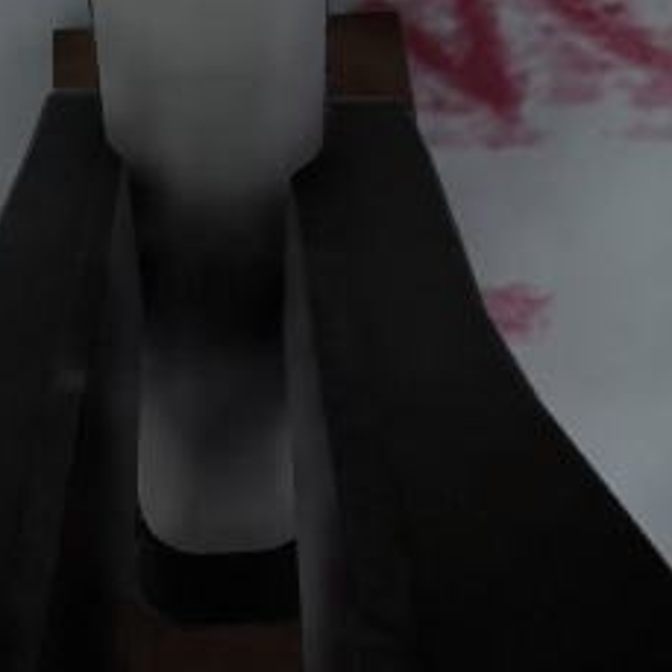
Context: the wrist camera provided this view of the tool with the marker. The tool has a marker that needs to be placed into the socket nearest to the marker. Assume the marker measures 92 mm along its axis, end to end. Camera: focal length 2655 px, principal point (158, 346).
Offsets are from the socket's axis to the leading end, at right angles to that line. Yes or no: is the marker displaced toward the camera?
No
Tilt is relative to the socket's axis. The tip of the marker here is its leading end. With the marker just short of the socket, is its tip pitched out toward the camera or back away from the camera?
Back away from the camera
